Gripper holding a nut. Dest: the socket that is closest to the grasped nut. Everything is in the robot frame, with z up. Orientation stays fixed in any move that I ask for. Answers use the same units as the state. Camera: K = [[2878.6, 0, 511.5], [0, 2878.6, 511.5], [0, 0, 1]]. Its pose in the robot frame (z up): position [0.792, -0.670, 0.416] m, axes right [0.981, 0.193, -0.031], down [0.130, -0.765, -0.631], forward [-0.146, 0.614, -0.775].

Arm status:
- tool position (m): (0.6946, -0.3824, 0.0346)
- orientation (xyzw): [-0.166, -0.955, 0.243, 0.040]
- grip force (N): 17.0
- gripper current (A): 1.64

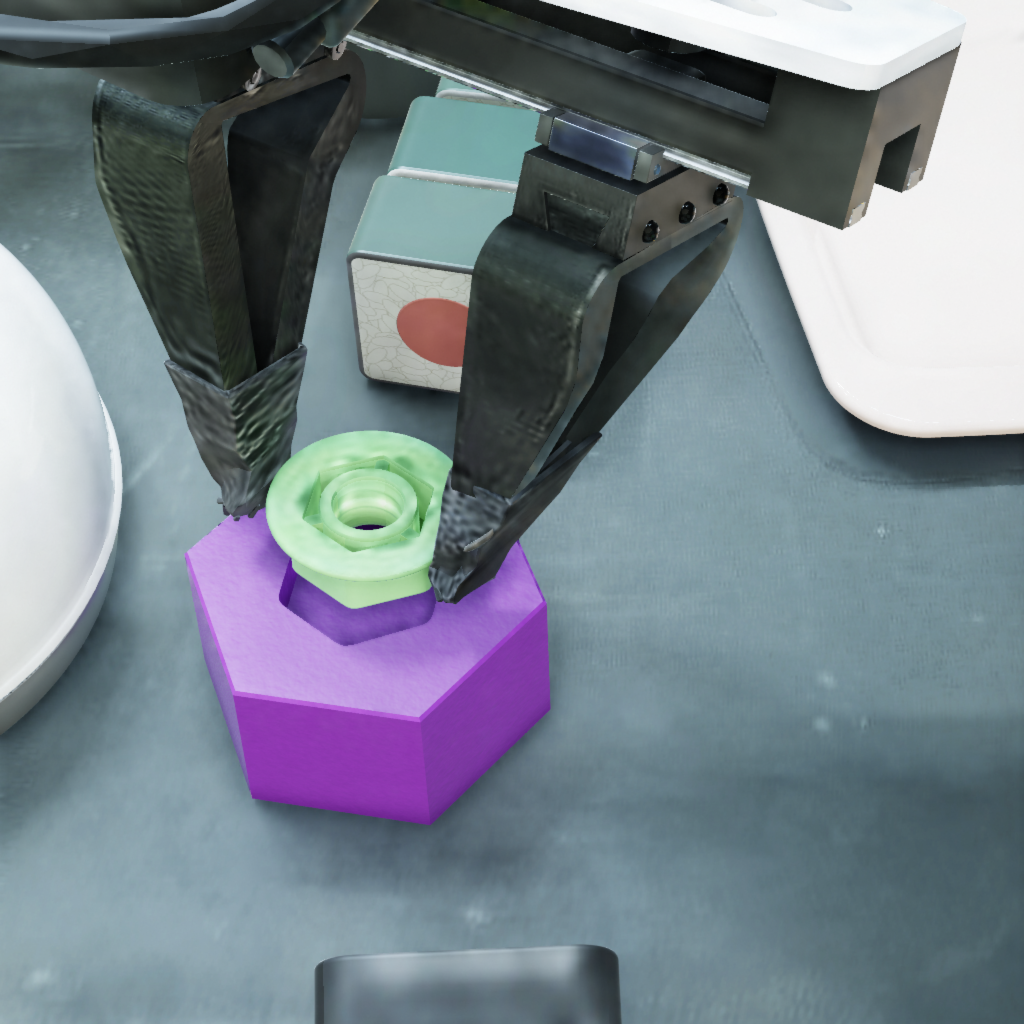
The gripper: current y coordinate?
-0.3824

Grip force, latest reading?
17.0 N

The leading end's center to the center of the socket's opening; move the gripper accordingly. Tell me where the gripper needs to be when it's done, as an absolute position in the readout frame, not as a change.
(0.6939, -0.3853, 0.0315)
